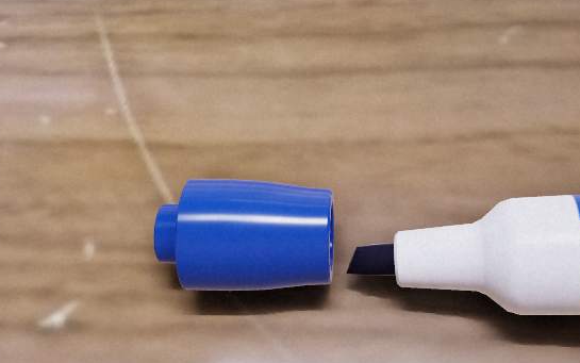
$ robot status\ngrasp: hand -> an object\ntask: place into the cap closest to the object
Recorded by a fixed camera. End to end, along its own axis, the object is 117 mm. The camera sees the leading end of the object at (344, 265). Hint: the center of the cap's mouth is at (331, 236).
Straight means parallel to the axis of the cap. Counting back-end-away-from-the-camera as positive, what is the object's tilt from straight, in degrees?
-7 degrees

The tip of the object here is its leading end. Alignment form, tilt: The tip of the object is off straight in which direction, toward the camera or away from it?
The tip is off straight by 7° away from the camera.

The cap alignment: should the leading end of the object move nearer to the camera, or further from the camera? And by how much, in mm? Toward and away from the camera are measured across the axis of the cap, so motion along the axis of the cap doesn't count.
Unclear from this view: somewhere between 12.0 mm nearer and 1.0 mm further. I'd look again from closer, or from another side.

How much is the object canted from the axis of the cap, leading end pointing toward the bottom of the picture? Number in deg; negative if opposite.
+3

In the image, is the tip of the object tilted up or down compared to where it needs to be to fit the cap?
down
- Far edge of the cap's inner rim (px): (333, 236)
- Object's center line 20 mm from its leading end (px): (468, 262)
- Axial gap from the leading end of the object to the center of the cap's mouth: 2.1 mm
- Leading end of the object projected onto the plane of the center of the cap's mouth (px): (331, 265)
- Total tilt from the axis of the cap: 7 degrees
